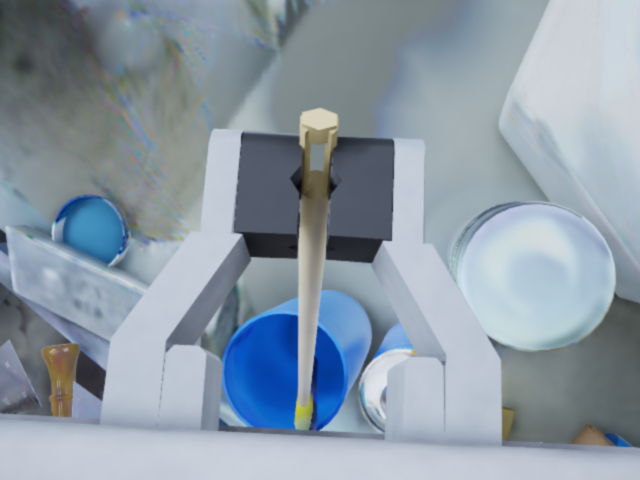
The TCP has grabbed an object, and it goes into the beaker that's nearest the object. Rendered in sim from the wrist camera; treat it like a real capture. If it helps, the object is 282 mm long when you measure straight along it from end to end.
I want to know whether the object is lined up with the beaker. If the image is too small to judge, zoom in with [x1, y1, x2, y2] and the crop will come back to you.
[210, 200, 490, 480]
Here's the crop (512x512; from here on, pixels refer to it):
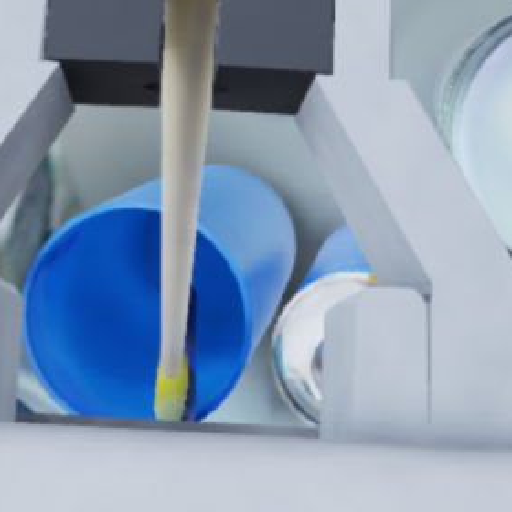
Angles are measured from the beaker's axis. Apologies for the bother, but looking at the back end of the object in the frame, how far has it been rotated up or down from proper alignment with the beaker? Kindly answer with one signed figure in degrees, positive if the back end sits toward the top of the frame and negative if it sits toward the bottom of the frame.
+23°
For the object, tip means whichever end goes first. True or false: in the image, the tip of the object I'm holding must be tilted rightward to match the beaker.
True
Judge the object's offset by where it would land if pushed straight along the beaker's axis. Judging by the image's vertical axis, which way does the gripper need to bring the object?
Up
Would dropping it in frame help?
No
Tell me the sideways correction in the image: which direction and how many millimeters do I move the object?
Left, 16 mm
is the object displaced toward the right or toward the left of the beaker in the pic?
toward the right
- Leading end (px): (171,369)
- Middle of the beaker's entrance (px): (134,320)
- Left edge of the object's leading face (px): (160,368)
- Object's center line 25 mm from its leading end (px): (171,355)
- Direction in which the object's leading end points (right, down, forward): [-0.03, 0.37, 0.93]
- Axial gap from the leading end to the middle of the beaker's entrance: 23 mm
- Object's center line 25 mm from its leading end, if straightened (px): (153,392)
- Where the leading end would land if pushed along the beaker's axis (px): (185,350)
